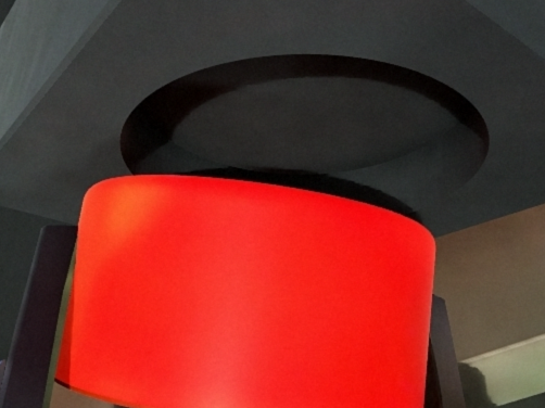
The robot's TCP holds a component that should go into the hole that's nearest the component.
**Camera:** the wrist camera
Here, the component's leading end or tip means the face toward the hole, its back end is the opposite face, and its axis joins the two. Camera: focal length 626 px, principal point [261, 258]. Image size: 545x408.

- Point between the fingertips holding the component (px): [246, 258]
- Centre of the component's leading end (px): [261, 214]
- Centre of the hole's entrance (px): [301, 165]
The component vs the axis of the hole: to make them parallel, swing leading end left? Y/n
Yes
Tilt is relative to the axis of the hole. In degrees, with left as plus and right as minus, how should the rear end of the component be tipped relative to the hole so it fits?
-7°
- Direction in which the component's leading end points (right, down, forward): [0.14, -0.99, 0.08]
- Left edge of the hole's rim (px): [124, 162]
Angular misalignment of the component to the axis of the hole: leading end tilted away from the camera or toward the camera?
Toward
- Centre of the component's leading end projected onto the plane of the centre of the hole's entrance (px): [262, 174]
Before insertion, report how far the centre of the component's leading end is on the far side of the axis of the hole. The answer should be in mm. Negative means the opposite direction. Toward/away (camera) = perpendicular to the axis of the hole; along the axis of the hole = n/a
+4.2
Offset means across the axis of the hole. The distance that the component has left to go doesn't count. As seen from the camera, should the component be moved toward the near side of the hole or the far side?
near
